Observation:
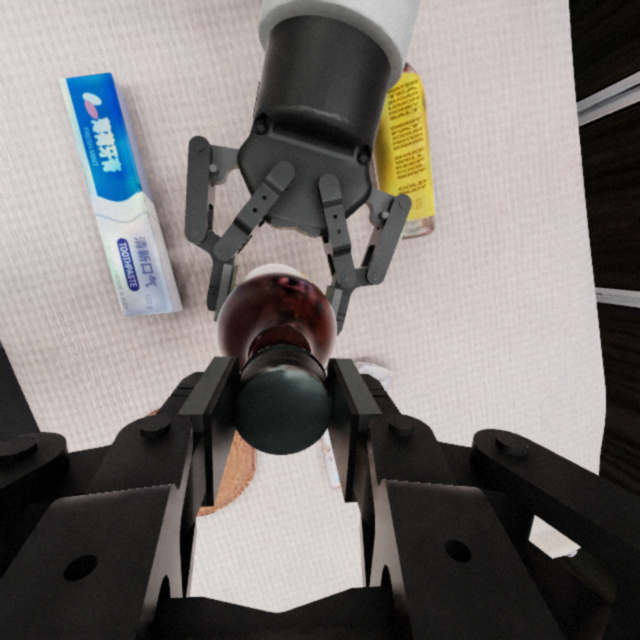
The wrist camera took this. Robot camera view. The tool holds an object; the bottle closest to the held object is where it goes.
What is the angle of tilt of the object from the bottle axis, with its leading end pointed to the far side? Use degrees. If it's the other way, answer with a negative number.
-6
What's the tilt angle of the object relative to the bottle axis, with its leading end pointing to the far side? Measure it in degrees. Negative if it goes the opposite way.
-6
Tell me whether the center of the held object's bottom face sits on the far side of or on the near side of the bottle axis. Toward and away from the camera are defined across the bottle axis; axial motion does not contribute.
Far side
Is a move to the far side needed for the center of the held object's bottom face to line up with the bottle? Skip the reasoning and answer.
No
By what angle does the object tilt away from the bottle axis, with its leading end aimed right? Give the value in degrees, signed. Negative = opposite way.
2
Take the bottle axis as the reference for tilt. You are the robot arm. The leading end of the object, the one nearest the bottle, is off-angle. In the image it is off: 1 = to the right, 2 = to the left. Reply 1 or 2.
1
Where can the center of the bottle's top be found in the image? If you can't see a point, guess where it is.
(281, 367)
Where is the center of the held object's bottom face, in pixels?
(283, 385)
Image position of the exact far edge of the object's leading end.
(285, 424)
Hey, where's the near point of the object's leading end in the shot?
(280, 344)
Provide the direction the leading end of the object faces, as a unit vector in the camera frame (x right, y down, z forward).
[-0.10, -0.28, 0.96]
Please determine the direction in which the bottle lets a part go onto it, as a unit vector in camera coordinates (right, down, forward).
[-0.13, -0.18, 0.98]
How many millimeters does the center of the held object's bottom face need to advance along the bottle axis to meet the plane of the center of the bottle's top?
9.1 mm
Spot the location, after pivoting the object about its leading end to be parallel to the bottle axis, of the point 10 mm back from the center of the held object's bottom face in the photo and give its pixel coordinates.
(284, 397)
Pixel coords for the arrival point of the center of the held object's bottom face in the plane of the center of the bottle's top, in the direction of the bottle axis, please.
(282, 376)
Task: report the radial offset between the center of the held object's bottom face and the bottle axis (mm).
3.6
